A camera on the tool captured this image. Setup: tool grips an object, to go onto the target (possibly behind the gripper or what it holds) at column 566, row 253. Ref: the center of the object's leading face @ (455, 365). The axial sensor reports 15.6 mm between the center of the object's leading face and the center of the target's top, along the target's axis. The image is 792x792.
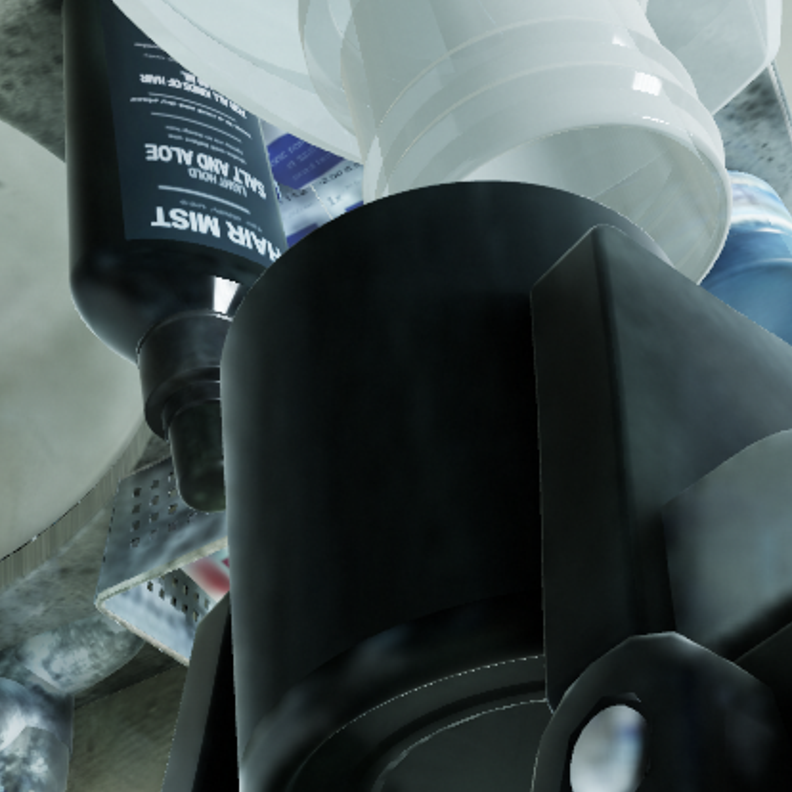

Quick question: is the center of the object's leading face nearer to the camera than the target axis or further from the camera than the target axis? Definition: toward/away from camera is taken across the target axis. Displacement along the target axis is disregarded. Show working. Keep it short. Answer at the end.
Leading end at (455, 365), target at (566, 253)
Gap along the axis ≈ 15.6 mm
Pushed straight on, it lands at (417, 242)
Its miss has a component of 60.6 px nearer to the camera
Scale that way ≈ 7.0 px/mm
Offset = 60.6 / 7.0 = 8.7 mm
Answer: nearer
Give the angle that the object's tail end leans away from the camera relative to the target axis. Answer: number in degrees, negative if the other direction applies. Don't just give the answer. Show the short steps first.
Leading end at (455, 365)
30 mm back along its center line: (513, 661)
If it were straight, that would be at (547, 671)
The difference has a component of 17.1 px nearer to the camera
At about 6.24 px/mm, that's 17.1 / 6.24 = 2.7 mm
Its tail end leans asin(2.7 / 30) = 5° that way, so its leading end points further from the camera
Answer: -5
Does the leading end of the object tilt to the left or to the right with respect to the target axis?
right
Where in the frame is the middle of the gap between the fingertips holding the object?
(474, 489)
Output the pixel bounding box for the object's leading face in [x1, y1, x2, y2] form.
[220, 177, 687, 513]
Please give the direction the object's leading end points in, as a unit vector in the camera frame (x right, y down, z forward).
[-0.10, -0.71, 0.70]
